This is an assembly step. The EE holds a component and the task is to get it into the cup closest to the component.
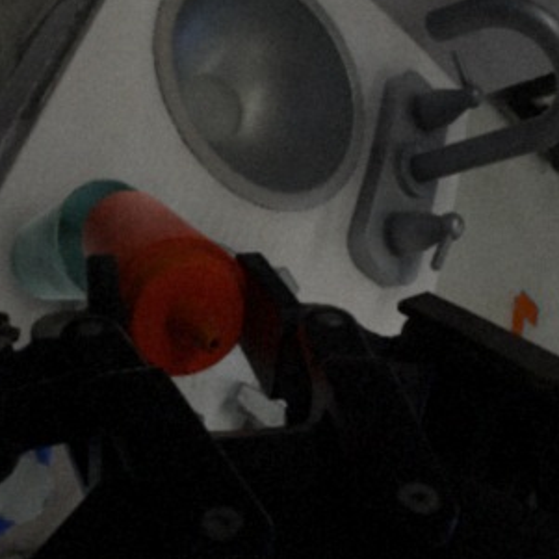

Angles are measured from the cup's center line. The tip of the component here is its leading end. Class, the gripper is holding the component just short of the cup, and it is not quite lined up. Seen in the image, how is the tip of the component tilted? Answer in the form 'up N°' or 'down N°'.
up 14°
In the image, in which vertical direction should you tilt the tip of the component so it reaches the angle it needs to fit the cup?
Down
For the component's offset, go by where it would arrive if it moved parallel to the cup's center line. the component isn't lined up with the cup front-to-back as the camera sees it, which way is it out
forward, toward the camera
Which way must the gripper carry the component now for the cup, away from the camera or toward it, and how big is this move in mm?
Away from the camera, 2.0 mm.
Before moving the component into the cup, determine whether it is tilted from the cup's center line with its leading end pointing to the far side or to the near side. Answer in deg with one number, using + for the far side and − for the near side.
24
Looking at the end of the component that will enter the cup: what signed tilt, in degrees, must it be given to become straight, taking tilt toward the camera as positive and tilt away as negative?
24°
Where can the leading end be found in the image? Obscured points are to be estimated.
(128, 237)
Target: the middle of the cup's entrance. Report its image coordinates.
(111, 239)
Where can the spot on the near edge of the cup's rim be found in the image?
(59, 254)
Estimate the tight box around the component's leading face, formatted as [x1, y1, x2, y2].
[81, 190, 174, 282]
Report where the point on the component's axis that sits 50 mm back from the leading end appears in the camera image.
(155, 273)
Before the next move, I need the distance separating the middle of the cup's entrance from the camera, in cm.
25.7 cm
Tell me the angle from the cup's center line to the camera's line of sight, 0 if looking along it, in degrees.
28°
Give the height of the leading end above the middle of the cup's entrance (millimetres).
16.3 mm
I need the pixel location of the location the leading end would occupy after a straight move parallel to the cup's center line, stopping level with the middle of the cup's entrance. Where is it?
(108, 243)
